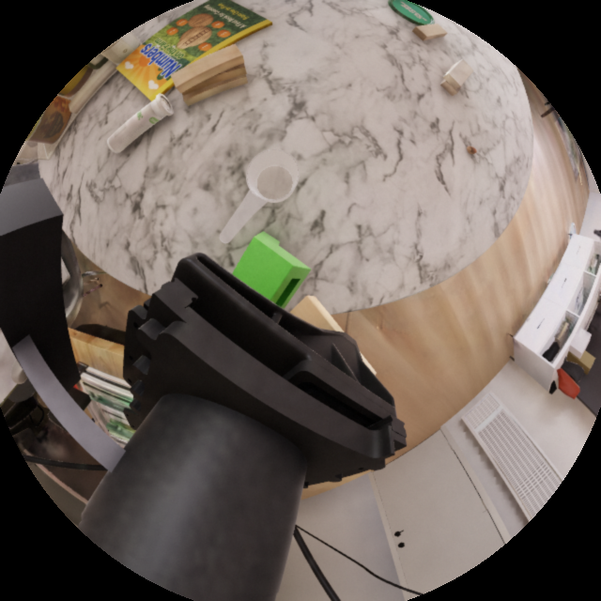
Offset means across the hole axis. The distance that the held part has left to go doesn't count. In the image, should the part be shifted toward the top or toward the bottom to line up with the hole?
Toward the top
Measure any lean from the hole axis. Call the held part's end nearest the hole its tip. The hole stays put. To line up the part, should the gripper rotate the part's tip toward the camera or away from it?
Rotate the tip 7.5° toward the camera.
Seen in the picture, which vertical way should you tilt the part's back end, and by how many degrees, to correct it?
Up, 12.8°
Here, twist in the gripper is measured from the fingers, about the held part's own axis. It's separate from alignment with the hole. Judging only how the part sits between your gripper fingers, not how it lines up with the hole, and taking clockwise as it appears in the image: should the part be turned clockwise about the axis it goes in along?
No
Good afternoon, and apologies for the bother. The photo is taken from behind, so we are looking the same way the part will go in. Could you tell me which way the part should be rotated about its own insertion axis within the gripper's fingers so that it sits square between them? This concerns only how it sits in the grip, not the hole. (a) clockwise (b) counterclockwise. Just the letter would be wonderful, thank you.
b
